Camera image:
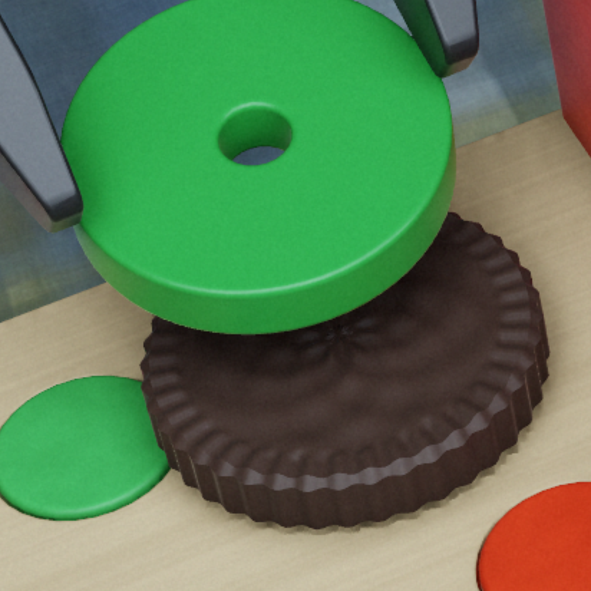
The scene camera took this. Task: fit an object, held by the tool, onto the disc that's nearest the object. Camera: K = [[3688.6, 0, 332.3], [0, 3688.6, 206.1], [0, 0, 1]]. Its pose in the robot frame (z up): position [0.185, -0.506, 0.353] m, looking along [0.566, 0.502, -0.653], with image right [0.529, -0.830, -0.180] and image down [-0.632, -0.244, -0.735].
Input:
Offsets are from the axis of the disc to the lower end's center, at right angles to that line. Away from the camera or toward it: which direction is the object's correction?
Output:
Toward the camera.
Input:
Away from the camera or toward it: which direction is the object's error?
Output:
Away from the camera.
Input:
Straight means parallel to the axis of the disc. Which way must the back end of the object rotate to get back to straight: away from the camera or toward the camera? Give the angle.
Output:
Away from the camera, 12°
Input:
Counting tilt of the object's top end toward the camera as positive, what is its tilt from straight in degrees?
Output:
12°
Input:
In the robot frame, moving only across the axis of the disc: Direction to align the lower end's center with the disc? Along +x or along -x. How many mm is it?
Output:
-x, 4.4 mm
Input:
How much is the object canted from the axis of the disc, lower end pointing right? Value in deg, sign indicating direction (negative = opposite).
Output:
-3
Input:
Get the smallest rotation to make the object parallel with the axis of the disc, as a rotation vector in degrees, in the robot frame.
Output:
[-10, 7, 0]
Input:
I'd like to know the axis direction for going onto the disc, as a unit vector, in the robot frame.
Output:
[0.00, 0.00, -1.00]
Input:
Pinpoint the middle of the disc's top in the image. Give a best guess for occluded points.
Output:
(336, 328)
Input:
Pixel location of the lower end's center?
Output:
(262, 177)
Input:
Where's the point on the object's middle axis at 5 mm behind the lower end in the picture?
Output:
(257, 149)
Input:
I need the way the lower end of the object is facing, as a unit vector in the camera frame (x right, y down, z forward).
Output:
[0.10, 0.60, 0.79]
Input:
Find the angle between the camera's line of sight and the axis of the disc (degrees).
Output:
47°
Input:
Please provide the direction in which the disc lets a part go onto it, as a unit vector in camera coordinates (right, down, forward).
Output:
[0.18, 0.74, 0.65]
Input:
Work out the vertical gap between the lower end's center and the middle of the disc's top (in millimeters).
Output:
16.0 mm
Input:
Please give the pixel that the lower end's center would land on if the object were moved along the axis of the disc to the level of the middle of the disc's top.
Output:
(289, 282)
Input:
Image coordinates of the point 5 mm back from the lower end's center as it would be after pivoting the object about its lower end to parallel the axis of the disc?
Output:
(253, 143)
